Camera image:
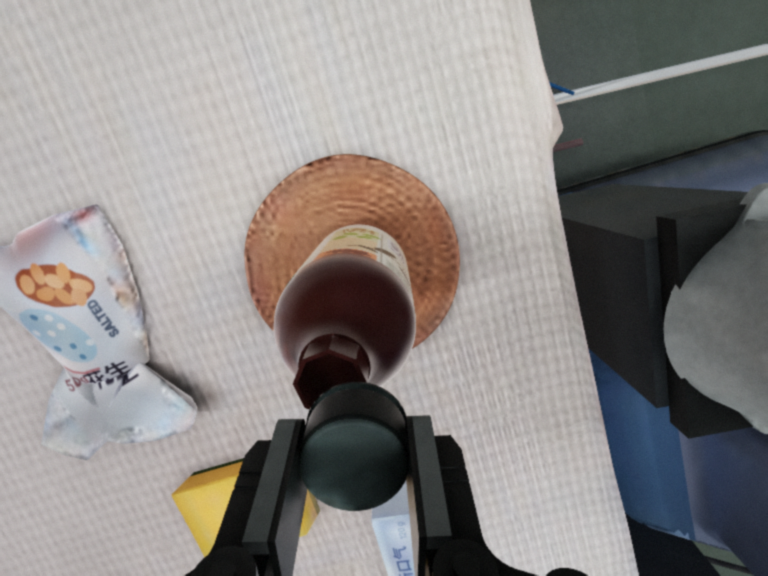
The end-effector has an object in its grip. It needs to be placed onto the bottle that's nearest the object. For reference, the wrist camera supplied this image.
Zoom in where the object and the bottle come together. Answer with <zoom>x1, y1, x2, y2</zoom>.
<zoom>200, 260, 430, 490</zoom>
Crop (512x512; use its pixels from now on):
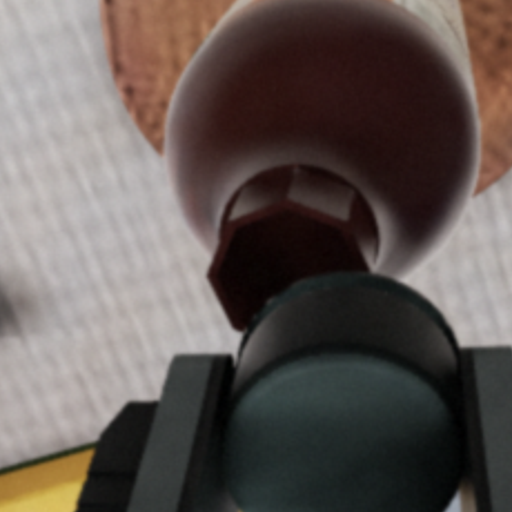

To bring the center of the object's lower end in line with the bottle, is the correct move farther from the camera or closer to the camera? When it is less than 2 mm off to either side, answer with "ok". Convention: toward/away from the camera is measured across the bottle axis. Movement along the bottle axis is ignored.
Closer

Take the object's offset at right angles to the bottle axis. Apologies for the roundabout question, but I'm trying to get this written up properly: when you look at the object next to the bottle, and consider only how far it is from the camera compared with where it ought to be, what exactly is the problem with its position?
It's too far from the camera

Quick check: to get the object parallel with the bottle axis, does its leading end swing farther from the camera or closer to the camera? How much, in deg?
1 degree farther

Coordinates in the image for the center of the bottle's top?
(289, 276)

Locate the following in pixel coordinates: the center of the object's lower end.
(349, 373)

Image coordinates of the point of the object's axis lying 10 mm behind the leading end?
(345, 419)

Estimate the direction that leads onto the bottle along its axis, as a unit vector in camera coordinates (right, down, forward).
[0.01, -0.25, 0.97]

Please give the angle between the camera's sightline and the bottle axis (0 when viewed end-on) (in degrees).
28

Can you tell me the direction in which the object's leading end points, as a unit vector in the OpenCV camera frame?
[-0.01, -0.27, 0.96]

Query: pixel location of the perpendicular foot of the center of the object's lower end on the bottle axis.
(275, 326)
